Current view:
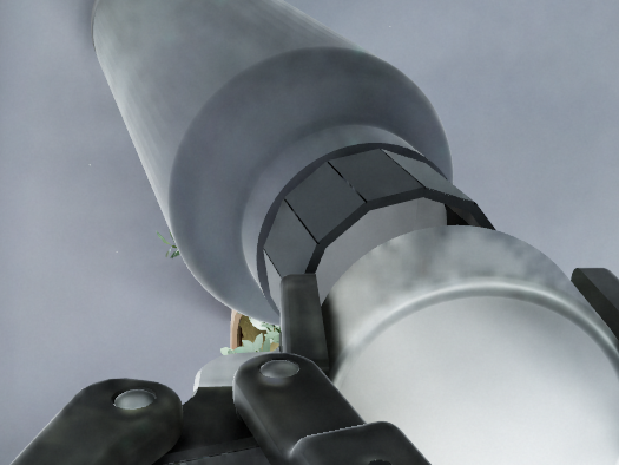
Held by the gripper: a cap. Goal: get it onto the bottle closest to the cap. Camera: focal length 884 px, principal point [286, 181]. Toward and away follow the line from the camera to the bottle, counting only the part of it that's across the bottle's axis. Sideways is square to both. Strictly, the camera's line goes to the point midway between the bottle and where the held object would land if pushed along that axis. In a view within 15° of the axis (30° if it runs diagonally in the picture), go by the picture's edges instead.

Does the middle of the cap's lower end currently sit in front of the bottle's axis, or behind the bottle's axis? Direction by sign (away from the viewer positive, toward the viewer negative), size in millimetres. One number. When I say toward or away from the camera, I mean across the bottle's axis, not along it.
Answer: 5.5

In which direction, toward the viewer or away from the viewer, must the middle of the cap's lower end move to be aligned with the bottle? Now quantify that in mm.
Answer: Toward, 5.5 mm

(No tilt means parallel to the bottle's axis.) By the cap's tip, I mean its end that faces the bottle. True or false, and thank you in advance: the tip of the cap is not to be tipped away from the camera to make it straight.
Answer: True

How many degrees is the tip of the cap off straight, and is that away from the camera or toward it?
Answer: 14.6°, away from the camera

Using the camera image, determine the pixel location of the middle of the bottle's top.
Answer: [405, 295]

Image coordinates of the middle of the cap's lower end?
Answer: [449, 357]

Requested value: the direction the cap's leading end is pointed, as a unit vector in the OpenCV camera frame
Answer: [0.00, -0.27, 0.96]

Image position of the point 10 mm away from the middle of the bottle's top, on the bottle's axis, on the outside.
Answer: [427, 321]

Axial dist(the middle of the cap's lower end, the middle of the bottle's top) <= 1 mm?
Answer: No

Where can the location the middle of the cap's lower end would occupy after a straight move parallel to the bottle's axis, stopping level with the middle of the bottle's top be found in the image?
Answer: [415, 317]
